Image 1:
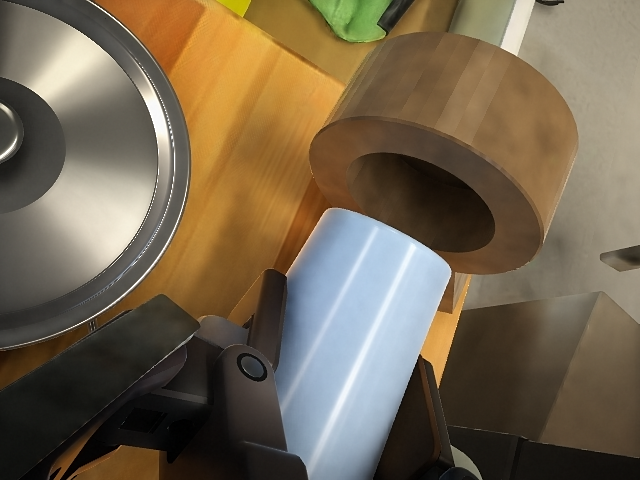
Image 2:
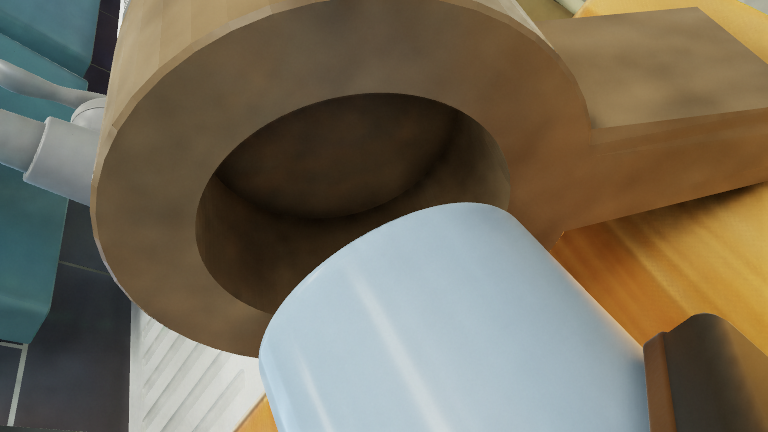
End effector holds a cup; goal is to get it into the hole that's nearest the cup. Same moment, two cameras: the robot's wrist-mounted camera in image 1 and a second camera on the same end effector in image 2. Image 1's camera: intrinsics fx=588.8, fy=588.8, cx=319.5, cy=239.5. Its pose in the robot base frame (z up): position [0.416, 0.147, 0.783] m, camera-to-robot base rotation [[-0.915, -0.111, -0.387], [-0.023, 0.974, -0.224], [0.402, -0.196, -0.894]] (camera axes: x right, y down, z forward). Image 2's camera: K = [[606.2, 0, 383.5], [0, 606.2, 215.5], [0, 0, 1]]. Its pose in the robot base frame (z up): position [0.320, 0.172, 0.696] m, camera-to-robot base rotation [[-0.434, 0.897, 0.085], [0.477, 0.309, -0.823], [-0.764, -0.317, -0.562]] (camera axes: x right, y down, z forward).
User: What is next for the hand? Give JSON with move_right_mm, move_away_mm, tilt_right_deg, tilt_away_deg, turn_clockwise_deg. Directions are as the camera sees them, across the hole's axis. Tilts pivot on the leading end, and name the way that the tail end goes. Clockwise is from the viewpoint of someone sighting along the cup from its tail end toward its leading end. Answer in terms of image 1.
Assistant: {"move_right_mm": 2.8, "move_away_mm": -3.4, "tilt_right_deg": 0, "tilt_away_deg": -16, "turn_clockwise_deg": 0}
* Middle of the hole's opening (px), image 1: [417, 206]
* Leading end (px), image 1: [388, 239]
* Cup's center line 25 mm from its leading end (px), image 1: [347, 321]
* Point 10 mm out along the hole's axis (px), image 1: [402, 235]
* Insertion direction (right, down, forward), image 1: [0.46, -0.80, 0.38]
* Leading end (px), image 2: [395, 304]
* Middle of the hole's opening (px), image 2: [359, 227]
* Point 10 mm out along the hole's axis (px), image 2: [374, 283]
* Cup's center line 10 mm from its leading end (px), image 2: [433, 368]
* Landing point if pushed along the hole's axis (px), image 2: [377, 242]
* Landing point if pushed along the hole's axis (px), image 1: [405, 207]
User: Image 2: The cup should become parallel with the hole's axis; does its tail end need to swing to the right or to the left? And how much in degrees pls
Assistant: 14 degrees left
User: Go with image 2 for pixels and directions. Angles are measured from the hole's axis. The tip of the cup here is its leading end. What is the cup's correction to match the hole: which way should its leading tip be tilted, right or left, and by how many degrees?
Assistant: Right, 14 degrees
